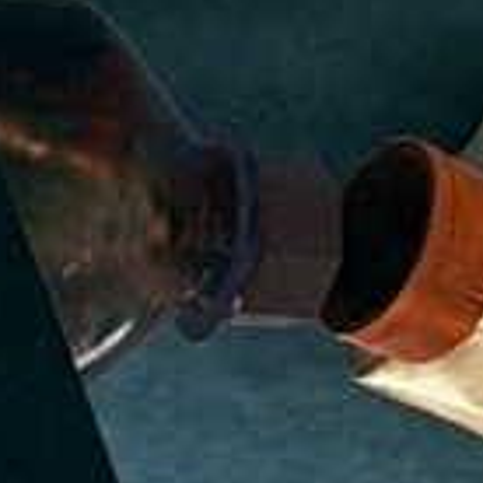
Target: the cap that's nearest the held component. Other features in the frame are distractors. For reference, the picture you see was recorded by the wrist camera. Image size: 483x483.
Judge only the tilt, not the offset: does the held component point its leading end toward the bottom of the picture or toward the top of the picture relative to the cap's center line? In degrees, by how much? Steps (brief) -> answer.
Leading end at [301, 243]
30 mm back along its center line: [112, 221]
If it were straight, that would be at [125, 165]
The difference has a component of 55.9 px toward the bottom of the picture
At about 7.26 px/mm, that's 55.9 / 7.26 = 7.7 mm
Its rear end leans asin(7.7 / 30) = 15° that way, so its leading end points toward the top of the picture
=> 15 degrees up
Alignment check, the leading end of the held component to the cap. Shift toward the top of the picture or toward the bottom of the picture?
Up
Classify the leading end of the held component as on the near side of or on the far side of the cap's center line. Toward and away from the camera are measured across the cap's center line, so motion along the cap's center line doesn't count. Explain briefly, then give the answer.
Leading end at [301, 243], cap at [370, 234]
Gap along the axis ≈ 8.4 mm
Pushed straight in, it lands at [345, 262]
Its miss has a component of 11.9 px to the far side
Scale that way ≈ 3.23 px/mm
Offset = 11.9 / 3.23 = 3.7 mm
=> Far side
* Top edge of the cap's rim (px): [405, 147]
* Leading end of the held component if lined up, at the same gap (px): [326, 213]
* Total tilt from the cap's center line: 15 degrees
